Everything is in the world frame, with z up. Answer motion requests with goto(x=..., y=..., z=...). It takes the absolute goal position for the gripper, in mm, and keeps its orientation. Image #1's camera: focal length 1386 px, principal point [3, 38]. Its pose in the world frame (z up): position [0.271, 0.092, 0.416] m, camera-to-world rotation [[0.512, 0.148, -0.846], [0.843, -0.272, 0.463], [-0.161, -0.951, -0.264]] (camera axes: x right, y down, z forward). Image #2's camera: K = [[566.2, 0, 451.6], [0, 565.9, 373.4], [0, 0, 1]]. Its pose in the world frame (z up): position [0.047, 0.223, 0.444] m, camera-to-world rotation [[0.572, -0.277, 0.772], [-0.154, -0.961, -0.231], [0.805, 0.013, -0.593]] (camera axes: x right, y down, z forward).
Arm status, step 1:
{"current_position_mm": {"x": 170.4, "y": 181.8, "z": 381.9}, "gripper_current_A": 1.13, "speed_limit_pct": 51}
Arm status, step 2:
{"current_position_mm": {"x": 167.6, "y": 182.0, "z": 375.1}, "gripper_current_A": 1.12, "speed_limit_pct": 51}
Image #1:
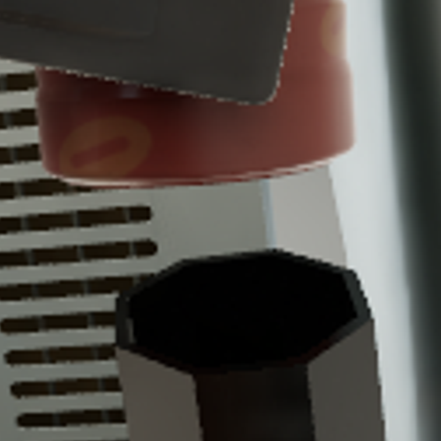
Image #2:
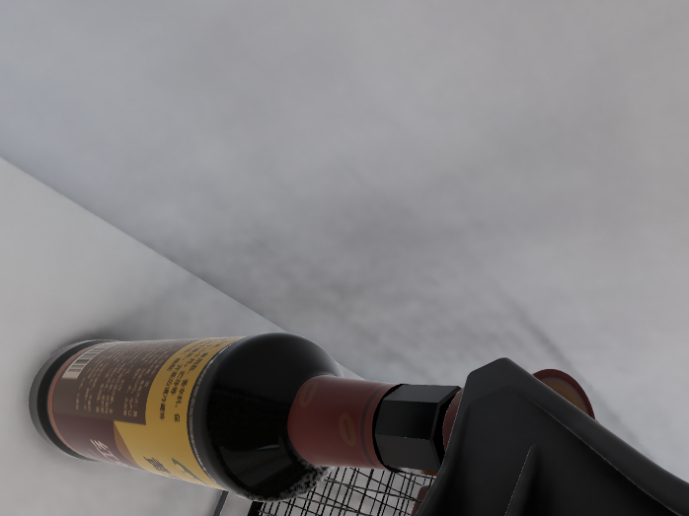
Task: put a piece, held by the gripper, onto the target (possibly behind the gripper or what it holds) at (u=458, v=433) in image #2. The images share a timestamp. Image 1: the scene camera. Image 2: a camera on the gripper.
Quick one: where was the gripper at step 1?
{"x": 170.4, "y": 181.8, "z": 381.9}
